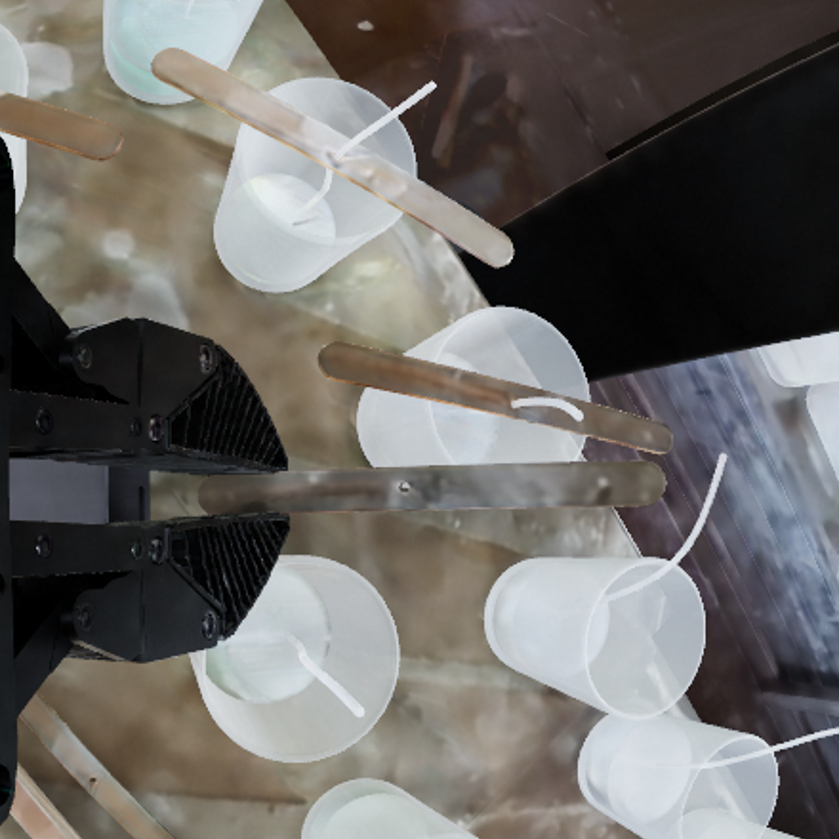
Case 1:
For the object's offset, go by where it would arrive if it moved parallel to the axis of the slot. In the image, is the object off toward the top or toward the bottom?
Top

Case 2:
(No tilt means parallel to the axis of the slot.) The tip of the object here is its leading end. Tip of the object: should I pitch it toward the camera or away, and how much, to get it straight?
Toward, 6°
